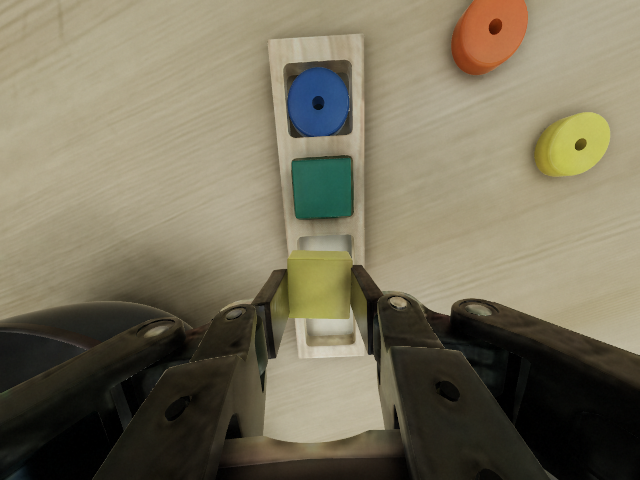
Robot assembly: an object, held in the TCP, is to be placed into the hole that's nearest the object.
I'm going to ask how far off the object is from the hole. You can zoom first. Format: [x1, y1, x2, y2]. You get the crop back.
[250, 200, 370, 320]
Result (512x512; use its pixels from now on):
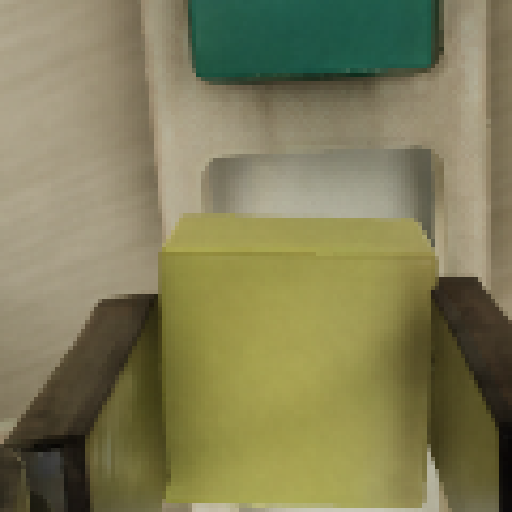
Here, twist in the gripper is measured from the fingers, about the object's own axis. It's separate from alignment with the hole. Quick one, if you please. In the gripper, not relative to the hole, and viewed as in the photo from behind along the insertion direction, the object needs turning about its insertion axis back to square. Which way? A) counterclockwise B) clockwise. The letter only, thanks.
A
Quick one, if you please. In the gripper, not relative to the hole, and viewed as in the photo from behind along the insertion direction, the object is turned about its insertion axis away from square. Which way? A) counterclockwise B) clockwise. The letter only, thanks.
B
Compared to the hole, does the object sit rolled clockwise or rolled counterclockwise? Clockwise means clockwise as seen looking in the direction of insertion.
Clockwise
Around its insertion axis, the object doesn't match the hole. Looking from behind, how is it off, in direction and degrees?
Clockwise by 4°
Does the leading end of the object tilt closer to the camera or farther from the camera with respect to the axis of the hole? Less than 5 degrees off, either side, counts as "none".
none
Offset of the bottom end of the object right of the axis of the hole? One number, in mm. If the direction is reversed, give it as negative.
-5.0
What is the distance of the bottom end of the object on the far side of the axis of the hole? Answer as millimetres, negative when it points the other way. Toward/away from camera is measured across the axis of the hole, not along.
-0.3
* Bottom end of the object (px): [296, 329]
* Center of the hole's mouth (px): [327, 265]
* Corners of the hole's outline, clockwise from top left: [198, 157], [445, 144], [448, 366], [217, 377]
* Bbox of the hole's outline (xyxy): [198, 144, 448, 377]
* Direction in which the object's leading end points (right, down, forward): [0.00, -0.19, 0.98]
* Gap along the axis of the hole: 25.9 mm
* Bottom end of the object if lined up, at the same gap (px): [333, 330]
